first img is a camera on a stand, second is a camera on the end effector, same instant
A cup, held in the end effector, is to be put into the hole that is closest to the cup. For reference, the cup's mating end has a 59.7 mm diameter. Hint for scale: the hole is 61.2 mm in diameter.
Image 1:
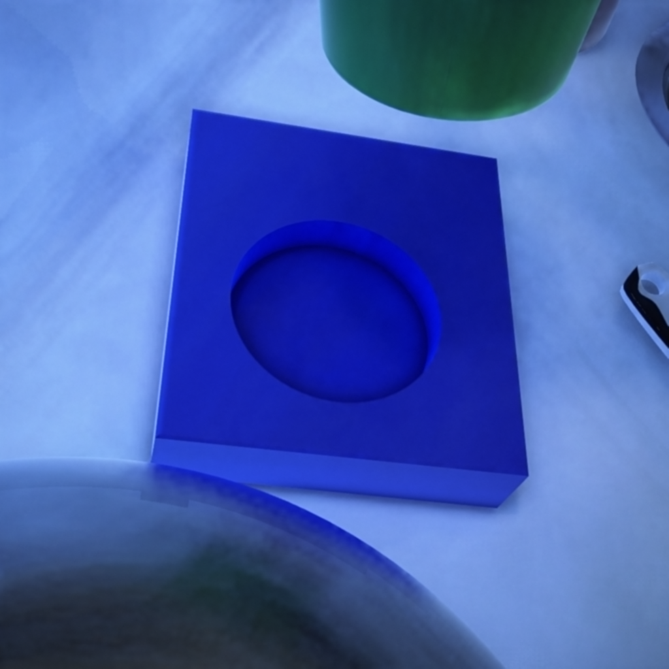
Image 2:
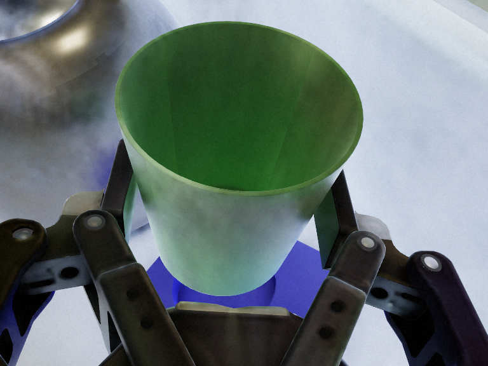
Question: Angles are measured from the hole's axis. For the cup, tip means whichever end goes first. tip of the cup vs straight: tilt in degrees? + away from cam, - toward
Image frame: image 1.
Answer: -9°
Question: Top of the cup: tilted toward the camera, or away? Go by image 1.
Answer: Away
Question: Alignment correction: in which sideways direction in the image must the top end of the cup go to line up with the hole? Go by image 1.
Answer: Right
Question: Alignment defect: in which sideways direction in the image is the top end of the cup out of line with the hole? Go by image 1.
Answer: Left
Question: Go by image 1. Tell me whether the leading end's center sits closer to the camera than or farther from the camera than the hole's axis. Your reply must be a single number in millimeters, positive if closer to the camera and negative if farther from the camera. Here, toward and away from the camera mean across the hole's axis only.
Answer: -22.9
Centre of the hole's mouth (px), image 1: (337, 306)
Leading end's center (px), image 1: (443, 55)
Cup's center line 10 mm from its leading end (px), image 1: (450, 16)
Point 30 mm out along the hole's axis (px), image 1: (363, 245)
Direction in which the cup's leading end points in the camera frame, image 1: [-0.08, 0.69, 0.72]
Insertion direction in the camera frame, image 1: [-0.22, 0.51, 0.83]
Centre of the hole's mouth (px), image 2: (223, 283)
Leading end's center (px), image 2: (222, 238)
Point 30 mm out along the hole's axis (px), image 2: (213, 257)
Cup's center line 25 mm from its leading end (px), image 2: (226, 205)
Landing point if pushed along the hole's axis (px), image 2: (246, 311)
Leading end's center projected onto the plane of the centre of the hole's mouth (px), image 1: (362, 248)
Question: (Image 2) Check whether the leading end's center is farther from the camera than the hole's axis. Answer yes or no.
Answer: No
